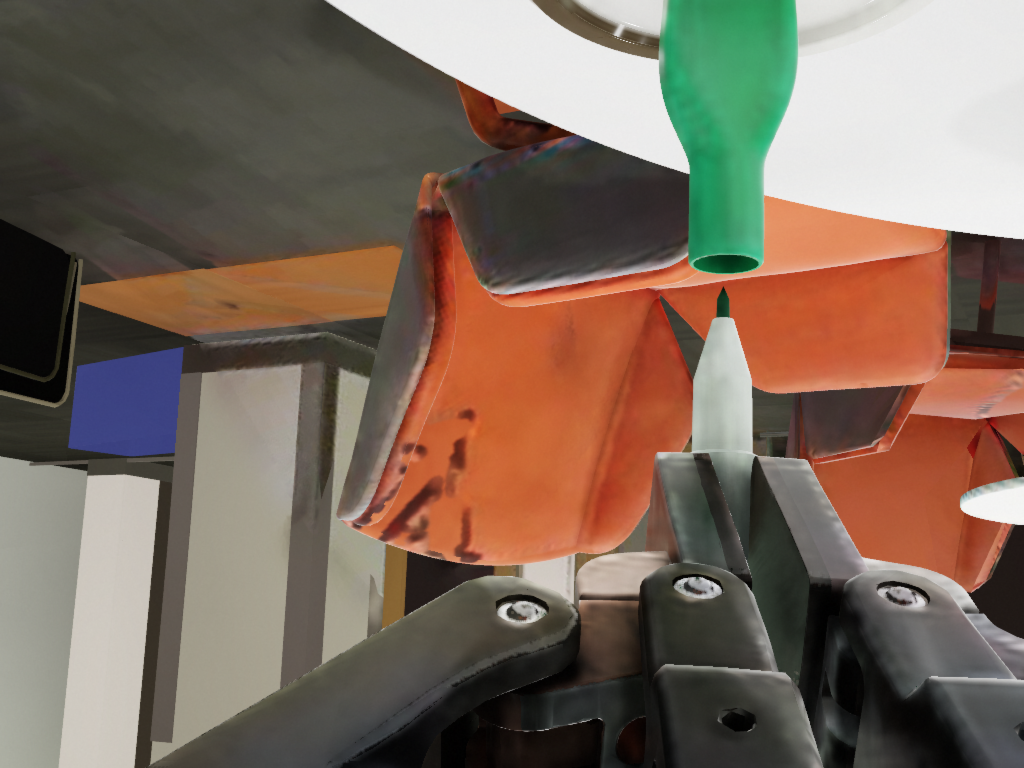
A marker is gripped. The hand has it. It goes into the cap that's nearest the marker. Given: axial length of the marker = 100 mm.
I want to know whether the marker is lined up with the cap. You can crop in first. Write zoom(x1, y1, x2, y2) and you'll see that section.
zoom(500, 230, 790, 520)
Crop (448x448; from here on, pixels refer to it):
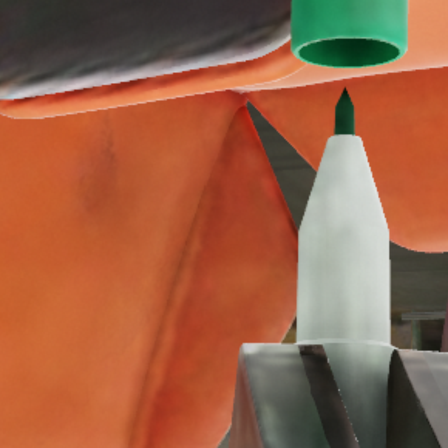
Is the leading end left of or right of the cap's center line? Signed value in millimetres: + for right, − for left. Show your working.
Leading end at [344, 86], cap at [348, 52]
Gap along the axis ≈ 2.7 mm
Pushed straight in, it lands at [345, 58]
Its miss has a component of 3.8 px left
Scale that way ≈ 10.8 px/mm
Offset = 3.8 / 10.8 = 0.4 mm
Final answer: -0.4
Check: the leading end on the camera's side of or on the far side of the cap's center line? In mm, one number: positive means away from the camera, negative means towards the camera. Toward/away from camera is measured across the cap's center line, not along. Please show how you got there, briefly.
Leading end at [344, 86], cap at [348, 52]
Gap along the axis ≈ 2.7 mm
Pushed straight in, it lands at [345, 58]
Its miss has a component of 5.7 px away from the camera
Scale that way ≈ 3.08 px/mm
Offset = 5.7 / 3.08 = 1.9 mm
Final answer: 1.9
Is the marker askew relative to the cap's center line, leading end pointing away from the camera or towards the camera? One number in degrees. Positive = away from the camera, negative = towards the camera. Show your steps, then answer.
If it were straight, the marker would be seen about 74° from end-on
It's seen about 75° from end-on
Its back end leans 75 - 74 = 1° away from the camera, so its leading end points towards the camera
Final answer: -1
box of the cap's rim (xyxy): [298, 37, 399, 66]
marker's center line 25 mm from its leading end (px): [342, 350]
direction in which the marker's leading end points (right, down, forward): [0.04, -0.98, 0.18]
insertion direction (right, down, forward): [0.04, -0.98, 0.19]
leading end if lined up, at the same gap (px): [348, 80]
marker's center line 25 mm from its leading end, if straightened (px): [342, 349]
